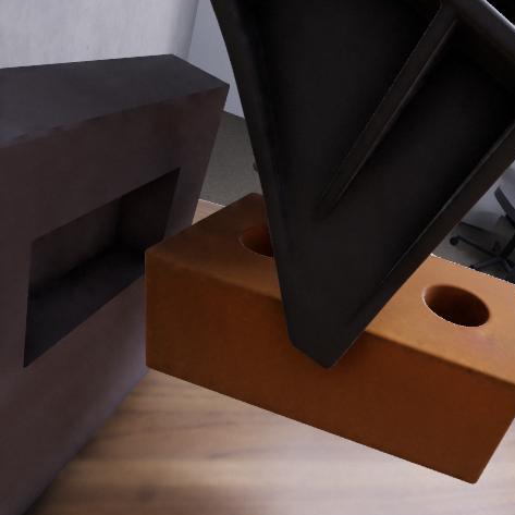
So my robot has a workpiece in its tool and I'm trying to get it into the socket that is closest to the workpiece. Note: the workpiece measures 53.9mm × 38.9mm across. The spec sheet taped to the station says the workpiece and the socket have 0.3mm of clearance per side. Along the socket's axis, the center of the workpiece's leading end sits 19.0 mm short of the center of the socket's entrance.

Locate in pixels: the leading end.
[203, 269]
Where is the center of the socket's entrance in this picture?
[111, 255]
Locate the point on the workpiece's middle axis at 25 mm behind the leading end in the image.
[276, 295]
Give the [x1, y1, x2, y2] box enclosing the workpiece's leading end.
[141, 190, 252, 366]
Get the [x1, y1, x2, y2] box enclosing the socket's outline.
[23, 165, 181, 369]
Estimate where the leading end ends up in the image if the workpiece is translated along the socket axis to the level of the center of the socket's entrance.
[144, 242]
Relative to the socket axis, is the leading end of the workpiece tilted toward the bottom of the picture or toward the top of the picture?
Down
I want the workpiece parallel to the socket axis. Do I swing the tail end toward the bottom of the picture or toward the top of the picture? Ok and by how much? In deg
4 degrees down
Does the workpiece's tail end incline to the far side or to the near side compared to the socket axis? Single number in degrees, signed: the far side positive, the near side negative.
-12
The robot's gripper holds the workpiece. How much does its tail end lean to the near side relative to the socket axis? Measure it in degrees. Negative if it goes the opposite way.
12
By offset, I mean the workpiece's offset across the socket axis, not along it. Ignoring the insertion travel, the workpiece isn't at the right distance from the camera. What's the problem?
It's too far from the camera.
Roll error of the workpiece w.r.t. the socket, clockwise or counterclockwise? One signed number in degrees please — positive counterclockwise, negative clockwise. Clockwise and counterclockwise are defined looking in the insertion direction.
-1
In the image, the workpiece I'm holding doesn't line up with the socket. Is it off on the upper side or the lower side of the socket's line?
upper
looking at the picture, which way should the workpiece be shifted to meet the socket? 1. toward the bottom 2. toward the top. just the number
1
